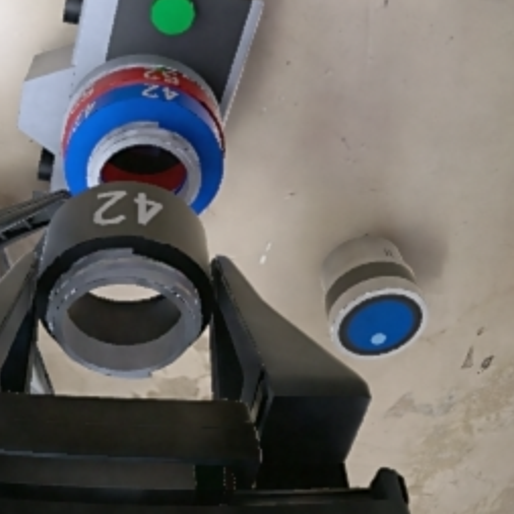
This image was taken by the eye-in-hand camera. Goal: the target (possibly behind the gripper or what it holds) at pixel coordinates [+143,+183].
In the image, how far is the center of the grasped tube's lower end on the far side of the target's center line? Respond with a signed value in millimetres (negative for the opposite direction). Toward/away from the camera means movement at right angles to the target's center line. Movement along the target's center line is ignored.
-3
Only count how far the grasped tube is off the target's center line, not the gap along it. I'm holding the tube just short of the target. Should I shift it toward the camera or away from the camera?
I should shift it away from the camera.
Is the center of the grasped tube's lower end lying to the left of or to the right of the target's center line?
left
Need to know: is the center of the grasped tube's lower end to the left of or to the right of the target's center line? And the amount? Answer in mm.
left, 5 mm
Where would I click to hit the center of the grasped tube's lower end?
(126, 248)
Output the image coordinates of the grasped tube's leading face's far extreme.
(124, 307)
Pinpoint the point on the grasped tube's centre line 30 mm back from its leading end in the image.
(124, 317)
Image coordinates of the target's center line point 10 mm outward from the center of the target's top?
(143, 199)
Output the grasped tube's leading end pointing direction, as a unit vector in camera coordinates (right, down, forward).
[0.01, -0.65, 0.76]
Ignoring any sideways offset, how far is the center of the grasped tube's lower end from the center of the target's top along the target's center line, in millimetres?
42 mm
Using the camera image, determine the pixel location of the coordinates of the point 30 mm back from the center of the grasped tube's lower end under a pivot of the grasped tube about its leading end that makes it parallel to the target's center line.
(122, 317)
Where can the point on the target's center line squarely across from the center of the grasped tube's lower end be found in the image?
(142, 257)
